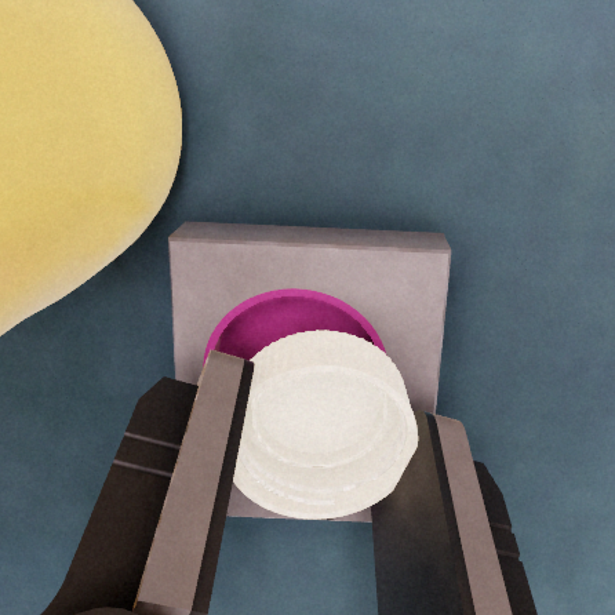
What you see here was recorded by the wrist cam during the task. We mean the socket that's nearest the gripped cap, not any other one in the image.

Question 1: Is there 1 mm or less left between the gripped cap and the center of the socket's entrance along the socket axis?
no
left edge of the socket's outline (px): (211, 362)
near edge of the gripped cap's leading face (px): (333, 327)
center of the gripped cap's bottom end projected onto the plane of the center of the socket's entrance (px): (322, 378)
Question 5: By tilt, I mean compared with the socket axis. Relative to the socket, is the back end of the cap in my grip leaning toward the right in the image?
Yes
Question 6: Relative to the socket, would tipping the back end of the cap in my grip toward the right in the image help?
No
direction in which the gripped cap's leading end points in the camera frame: [-0.08, -0.39, 0.92]
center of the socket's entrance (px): (296, 375)
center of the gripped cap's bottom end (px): (319, 401)
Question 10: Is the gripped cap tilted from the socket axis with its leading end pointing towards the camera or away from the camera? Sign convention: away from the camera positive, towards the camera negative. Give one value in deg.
-5
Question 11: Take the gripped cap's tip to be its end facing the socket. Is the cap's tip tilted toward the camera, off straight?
Yes.
